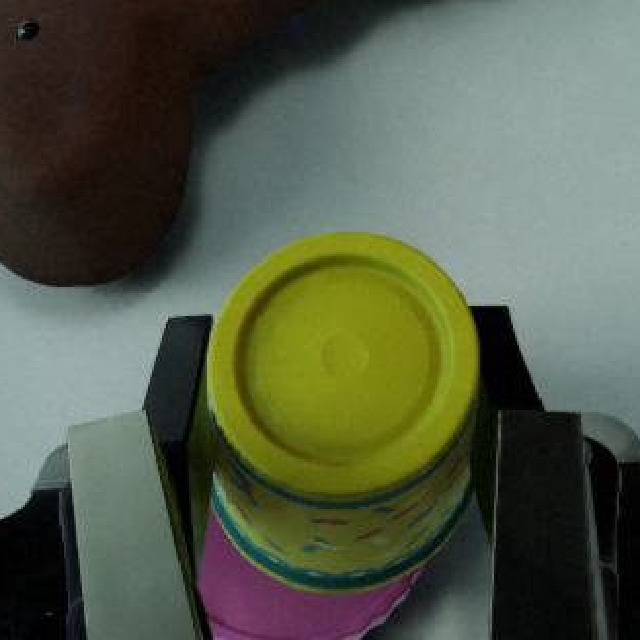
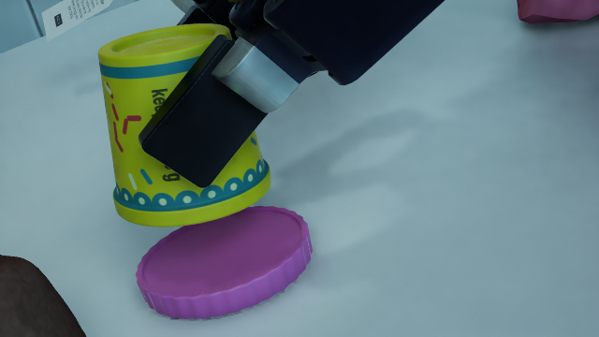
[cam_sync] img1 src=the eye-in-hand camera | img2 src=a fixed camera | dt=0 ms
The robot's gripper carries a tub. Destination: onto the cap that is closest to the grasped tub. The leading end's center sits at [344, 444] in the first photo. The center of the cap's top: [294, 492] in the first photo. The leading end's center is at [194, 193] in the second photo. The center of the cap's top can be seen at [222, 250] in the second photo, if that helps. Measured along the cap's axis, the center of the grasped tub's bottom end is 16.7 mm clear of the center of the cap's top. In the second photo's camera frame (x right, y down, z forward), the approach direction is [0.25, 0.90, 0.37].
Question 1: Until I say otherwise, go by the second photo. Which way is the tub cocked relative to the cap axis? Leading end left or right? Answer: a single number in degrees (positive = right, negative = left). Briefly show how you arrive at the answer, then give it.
Leading end at [194, 193]
30 mm back along its center line: [175, 97]
If it were straight, that would be at [163, 100]
The difference has a component of 12.3 px right
At about 3.54 px/mm, that's 12.3 / 3.54 = 3.5 mm
Its rear end leans asin(3.5 / 30) = 7° that way, so its leading end points left
So: -7
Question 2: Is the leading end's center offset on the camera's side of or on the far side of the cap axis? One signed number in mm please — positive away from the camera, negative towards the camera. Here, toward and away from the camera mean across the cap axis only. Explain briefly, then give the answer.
The second photo: leading end at [194, 193], cap at [222, 250]
The first photo: leading end at [344, 444], cap at [294, 492]
Let g be the gap along the axis, d the offset away from the second photo's camera, and s the offset to the right in the second photo
s ≈ -2.6 mm
In the second photo it looks 18.8 mm out along the axis: 0.9 g + 0.43 d = 18.8
In the first photo it looks 8.9 mm across the axis (right is positive): 0.99 d - 0.15 s = 8.9
Solving: g = 16.8 mm, d = 8.6 mm
So: 8.6
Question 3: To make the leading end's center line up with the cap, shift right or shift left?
right
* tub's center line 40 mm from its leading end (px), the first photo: [345, 369]
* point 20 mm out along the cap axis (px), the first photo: [292, 450]
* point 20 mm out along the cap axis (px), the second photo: [202, 191]
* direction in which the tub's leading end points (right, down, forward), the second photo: [0.14, 0.92, 0.35]
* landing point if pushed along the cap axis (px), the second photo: [210, 242]
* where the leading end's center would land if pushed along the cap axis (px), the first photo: [343, 480]
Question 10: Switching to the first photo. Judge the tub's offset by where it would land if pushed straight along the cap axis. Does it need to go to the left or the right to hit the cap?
left
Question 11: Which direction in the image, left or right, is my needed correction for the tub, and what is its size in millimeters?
Left, 8.8 mm
